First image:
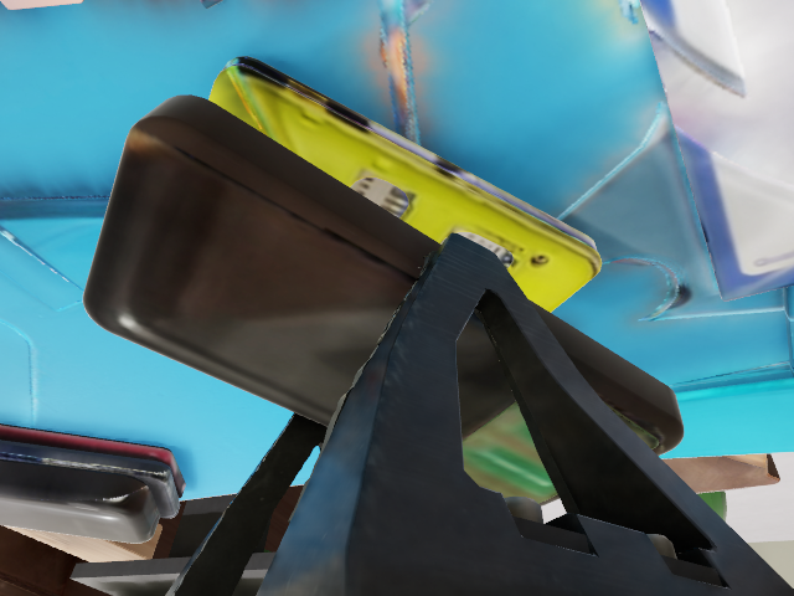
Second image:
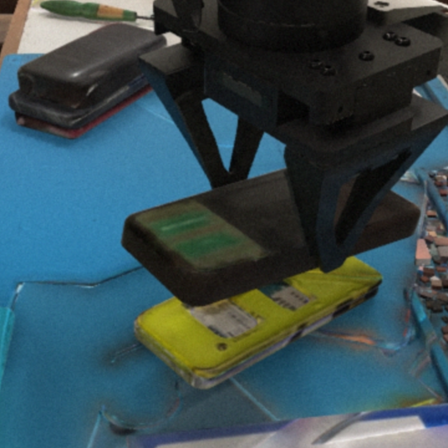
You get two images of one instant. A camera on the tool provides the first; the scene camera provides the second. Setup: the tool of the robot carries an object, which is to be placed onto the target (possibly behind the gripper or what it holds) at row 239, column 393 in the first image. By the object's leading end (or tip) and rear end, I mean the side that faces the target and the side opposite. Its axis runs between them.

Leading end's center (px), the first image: (391, 338)
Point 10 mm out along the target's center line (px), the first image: (390, 262)
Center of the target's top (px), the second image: (264, 295)
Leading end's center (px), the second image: (268, 234)
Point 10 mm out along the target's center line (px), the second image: (265, 278)
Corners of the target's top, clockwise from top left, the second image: (131, 315), (309, 229), (388, 276), (206, 378)
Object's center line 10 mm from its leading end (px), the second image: (271, 215)
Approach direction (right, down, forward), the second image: [-0.01, 0.84, 0.55]
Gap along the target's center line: 37.1 mm
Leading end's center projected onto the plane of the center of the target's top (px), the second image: (263, 298)
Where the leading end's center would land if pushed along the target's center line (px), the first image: (402, 238)
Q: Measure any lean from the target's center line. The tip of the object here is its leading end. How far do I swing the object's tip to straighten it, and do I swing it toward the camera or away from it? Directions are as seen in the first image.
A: 4°, toward the camera
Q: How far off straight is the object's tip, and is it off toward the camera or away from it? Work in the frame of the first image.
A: 4°, away from the camera
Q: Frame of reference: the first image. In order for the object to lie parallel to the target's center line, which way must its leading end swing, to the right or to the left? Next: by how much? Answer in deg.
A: Left, 4°
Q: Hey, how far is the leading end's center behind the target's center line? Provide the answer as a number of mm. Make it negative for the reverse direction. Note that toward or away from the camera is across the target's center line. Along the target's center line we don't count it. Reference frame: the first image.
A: -0.7
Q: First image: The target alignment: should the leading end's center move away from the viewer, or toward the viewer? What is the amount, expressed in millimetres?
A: Away, 0.7 mm
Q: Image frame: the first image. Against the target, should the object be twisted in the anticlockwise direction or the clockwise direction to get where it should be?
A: anticlockwise
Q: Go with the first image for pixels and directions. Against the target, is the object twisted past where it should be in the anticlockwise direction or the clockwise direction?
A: clockwise
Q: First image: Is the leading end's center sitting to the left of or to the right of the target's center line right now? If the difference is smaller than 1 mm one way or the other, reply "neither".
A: Right
